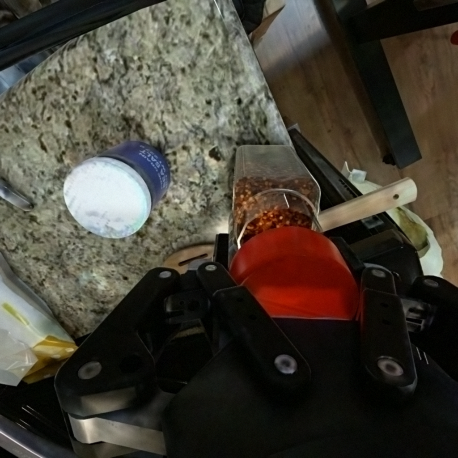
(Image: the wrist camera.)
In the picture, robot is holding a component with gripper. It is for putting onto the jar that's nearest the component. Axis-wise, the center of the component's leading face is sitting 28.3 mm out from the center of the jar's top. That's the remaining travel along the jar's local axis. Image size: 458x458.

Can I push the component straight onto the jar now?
Yes. It's lined up and straight, so push it straight on.

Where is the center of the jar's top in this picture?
[280, 245]

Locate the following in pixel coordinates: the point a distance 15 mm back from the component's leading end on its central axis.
[289, 297]

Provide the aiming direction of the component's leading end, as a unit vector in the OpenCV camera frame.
[0.03, -0.47, 0.88]

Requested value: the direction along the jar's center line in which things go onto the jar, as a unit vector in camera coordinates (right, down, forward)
[0.04, -0.48, 0.88]

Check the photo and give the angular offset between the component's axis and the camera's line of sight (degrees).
39

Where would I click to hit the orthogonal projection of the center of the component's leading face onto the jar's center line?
[287, 275]

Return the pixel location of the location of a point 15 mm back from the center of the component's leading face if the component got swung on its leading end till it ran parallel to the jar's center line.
[289, 297]
